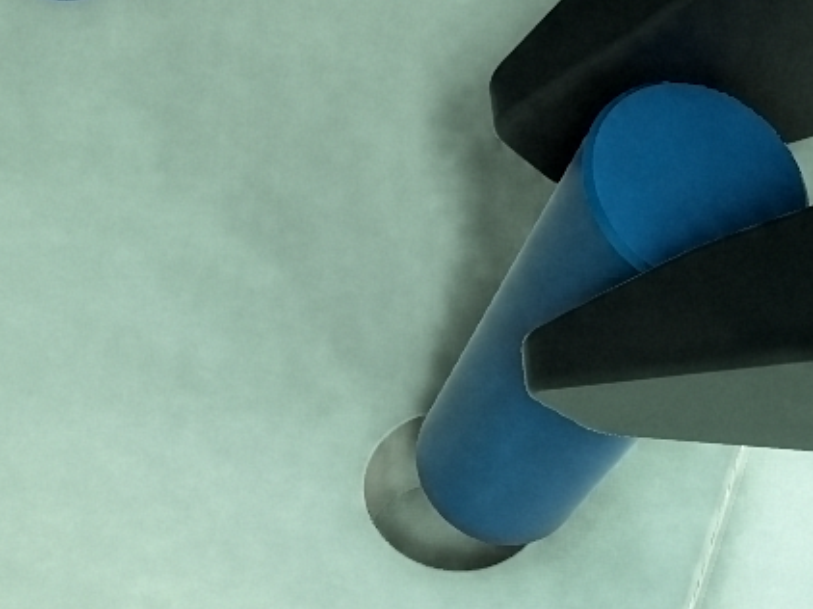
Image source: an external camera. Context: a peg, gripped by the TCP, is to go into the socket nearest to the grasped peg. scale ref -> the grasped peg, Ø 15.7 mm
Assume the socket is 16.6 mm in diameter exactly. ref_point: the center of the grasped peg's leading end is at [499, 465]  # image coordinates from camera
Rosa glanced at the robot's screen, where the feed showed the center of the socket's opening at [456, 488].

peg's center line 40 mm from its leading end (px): [652, 252]
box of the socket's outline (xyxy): [365, 411, 546, 569]
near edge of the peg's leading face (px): [486, 544]
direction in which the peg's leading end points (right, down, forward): [-0.34, 0.28, 0.90]
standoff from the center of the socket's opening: 4.4 mm
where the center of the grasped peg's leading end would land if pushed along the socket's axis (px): [495, 489]
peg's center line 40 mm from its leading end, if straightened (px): [549, 171]

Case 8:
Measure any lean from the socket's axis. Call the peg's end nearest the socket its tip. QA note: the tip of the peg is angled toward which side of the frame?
Left

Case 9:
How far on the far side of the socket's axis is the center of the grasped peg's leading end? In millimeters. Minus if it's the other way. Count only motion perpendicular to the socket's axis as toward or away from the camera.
0.6

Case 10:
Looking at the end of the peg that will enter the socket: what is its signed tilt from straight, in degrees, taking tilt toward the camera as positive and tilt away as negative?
-6.7°

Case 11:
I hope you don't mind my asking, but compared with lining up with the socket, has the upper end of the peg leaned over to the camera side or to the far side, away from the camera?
Camera side
